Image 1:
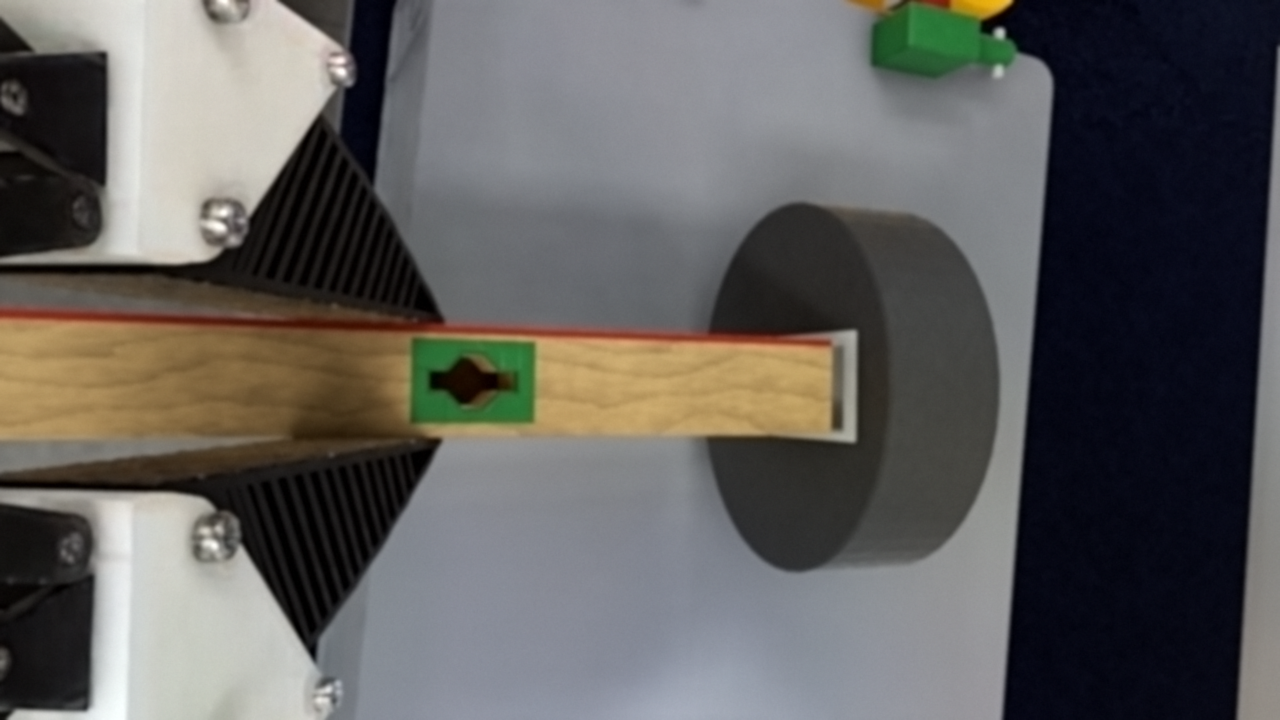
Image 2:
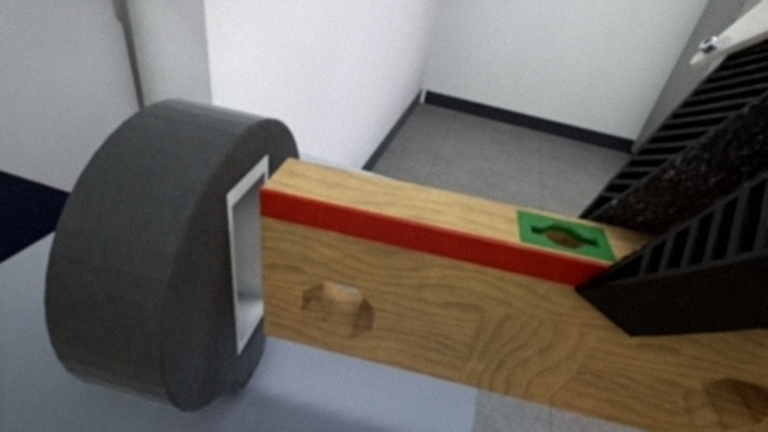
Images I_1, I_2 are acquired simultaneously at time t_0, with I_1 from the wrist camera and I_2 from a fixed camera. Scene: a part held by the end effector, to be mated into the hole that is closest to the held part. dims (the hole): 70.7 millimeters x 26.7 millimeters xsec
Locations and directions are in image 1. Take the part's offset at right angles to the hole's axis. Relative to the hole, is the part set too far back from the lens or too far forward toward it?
Too far forward toward the lens, 8.8 mm.
